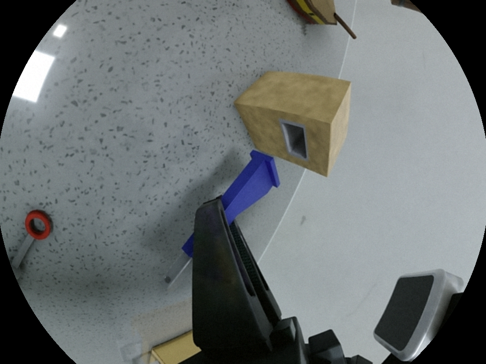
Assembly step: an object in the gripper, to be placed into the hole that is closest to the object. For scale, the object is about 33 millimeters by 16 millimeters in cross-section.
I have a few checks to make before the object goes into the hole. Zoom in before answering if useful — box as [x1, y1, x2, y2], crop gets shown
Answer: [130, 110, 350, 330]
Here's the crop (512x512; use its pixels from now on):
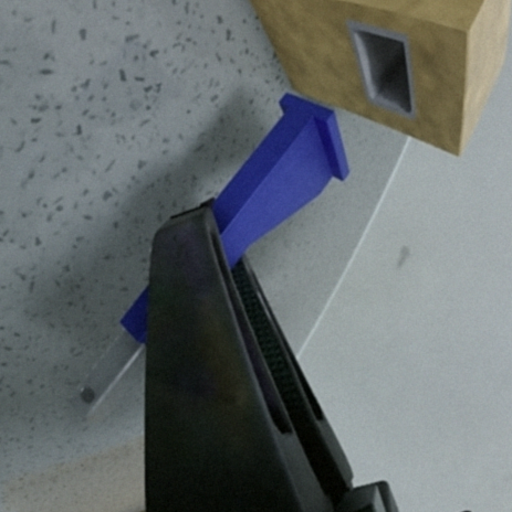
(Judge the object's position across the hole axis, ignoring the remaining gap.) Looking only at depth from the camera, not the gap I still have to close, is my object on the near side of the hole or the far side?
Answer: It's on the far side.
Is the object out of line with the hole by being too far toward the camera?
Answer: No
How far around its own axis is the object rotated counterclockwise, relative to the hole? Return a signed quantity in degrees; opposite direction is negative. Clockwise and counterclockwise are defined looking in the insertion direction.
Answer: -2
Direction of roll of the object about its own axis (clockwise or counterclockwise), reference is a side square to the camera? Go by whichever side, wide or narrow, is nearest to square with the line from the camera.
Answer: Counterclockwise
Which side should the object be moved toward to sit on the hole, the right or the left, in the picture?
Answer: right
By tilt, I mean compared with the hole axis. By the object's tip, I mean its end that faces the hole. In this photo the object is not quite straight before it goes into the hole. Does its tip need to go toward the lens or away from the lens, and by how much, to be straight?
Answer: Toward the lens, 3°
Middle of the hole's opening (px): (384, 73)
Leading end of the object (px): (321, 136)
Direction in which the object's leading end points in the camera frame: [0.60, -0.76, 0.26]
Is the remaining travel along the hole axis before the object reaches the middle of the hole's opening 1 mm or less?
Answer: No
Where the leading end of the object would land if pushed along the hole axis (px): (368, 69)
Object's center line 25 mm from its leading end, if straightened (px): (272, 204)
